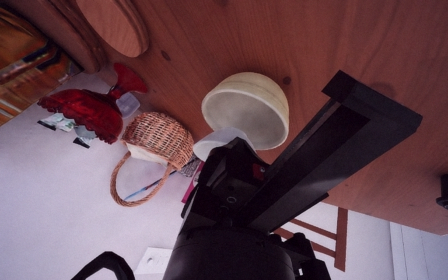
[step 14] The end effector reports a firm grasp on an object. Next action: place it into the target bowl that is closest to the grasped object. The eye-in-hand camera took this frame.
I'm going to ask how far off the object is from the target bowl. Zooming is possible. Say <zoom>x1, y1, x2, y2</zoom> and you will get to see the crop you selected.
<zoom>150, 60, 300, 210</zoom>
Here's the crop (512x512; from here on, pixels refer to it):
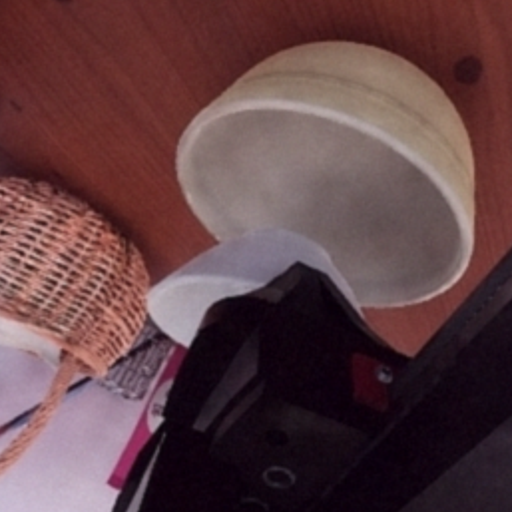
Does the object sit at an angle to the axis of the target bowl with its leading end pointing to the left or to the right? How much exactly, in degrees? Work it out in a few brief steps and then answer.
Leading end at (283, 257)
10 mm back along its center line: (277, 278)
If it were straight, that would be at (274, 277)
The difference has a component of 3.3 px to the right
At about 2.51 px/mm, that's 3.3 / 2.51 = 1.3 mm
Its tail end leans asin(1.3 / 10) = 7° that way, so its leading end points to the left
Answer: Left, 7°
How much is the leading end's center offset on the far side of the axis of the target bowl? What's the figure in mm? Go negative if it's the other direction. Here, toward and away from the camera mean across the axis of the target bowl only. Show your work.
Leading end at (283, 257), target bowl at (309, 225)
Gap along the axis ≈ 9.1 mm
Pushed straight in, it lands at (292, 240)
Its miss has a component of 20.8 px further from the camera
Scale that way ≈ 1.32 px/mm
Offset = 20.8 / 1.32 = 15.8 mm
Answer: 15.8
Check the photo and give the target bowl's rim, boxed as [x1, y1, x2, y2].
[183, 109, 460, 304]
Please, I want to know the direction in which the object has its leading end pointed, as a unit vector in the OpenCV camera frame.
[0.28, -0.84, 0.47]
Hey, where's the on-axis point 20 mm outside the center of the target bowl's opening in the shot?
(290, 267)
